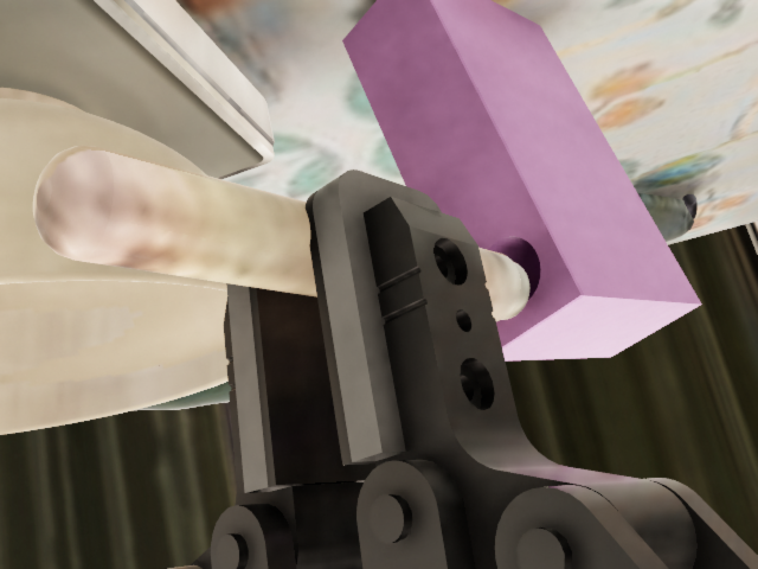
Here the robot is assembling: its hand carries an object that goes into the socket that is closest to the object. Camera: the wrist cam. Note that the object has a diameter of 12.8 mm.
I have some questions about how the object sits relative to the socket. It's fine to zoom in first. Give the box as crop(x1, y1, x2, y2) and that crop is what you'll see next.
crop(340, 180, 560, 400)
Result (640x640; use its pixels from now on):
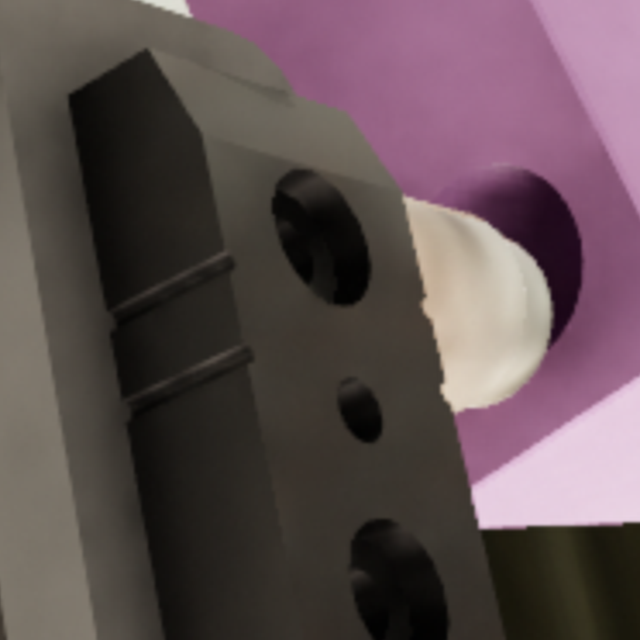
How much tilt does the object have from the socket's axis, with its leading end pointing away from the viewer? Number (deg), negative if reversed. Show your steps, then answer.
If it were straight, the object would be seen about 35° from end-on
It's seen about 35° from end-on
Its tail end leans 35 - 35 = 0°
Final answer: 0
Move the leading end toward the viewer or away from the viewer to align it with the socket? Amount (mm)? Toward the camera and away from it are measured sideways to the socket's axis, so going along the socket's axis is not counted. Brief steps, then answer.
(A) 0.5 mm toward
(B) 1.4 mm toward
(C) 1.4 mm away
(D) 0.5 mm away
Leading end at [487, 323], socket at [493, 268]
Gap along the axis ≈ 2.2 mm
Pushed straight in, it lands at [507, 324]
Its miss has a component of 18.4 px toward the viewer
Scale that way ≈ 12.85 px/mm
Offset = 18.4 / 12.85 = 1.4 mm
Final answer: C
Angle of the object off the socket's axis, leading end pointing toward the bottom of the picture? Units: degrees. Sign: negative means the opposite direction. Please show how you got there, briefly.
Leading end at [487, 323]
10 mm back along its center line: [393, 303]
If it were straight, that would be at [390, 316]
The difference has a component of 12.9 px toward the top of the picture
At about 16.61 px/mm, that's 12.9 / 16.61 = 0.8 mm
Its tail end leans asin(0.8 / 10) = 5° that way, so its leading end points toward the bottom of the picture
Final answer: 5
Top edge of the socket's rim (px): [503, 163]
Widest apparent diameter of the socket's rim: 210 px
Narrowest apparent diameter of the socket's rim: 172 px
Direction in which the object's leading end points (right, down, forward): [0.69, 0.12, 0.72]
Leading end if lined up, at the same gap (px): [474, 266]
